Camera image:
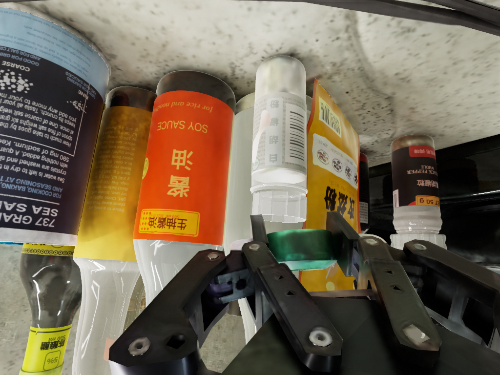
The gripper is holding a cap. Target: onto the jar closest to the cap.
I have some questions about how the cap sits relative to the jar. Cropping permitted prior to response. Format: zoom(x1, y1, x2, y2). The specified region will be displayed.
zoom(230, 130, 400, 300)
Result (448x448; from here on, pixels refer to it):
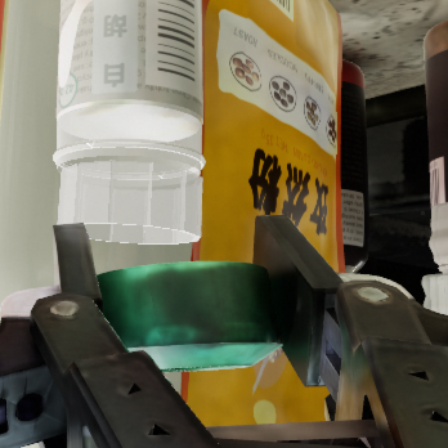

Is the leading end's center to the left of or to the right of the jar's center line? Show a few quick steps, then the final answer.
Leading end at (174, 277), jar at (127, 235)
Gap along the axis ≈ 11.1 mm
Pushed straight on, it lands at (175, 227)
Its miss has a component of 47.5 px to the right
Scale that way ≈ 4.25 px/mm
Offset = 47.5 / 4.25 = 11.2 mm
Final answer: right

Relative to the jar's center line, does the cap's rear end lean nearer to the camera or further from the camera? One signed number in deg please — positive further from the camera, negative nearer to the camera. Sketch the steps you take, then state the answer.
If it were straight, the cap would be seen about 85° from end-on
It's seen about 82° from end-on
Its rear end leans 85 - 82 = 3° nearer to the camera, so its leading end points further from the camera
Final answer: -3

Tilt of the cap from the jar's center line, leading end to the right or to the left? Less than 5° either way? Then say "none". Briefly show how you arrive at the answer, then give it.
Leading end at (174, 277)
10 mm back along its center line: (178, 323)
If it were straight, that would be at (172, 323)
The difference has a component of 5.5 px to the right
At about 4.66 px/mm, that's 5.5 / 4.66 = 1.2 mm
Its rear end leans asin(1.2 / 10) = 7° that way, so its leading end points to the left
Final answer: left
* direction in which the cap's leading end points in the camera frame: [-0.04, -0.95, 0.32]
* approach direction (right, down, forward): [0.07, -0.97, 0.24]
